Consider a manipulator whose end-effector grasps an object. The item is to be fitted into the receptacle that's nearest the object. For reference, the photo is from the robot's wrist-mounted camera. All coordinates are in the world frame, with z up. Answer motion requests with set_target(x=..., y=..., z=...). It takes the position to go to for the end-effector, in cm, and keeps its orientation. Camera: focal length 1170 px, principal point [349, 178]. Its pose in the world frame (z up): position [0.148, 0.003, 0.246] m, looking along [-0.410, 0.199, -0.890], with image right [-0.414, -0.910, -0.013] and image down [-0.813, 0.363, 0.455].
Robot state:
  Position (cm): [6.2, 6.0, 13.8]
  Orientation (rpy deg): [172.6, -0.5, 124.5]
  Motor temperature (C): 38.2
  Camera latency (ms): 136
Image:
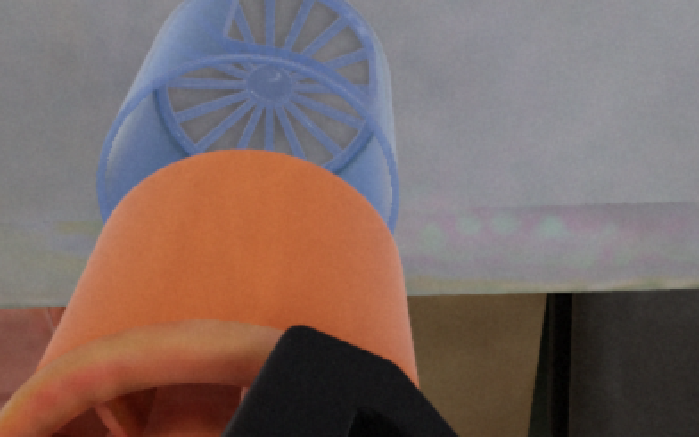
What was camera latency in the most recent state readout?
136 ms
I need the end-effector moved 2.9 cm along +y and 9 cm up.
set_target(x=6.2, y=8.9, z=22.8)
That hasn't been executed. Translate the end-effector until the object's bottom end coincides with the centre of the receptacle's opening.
set_target(x=6.2, y=6.3, z=10.6)
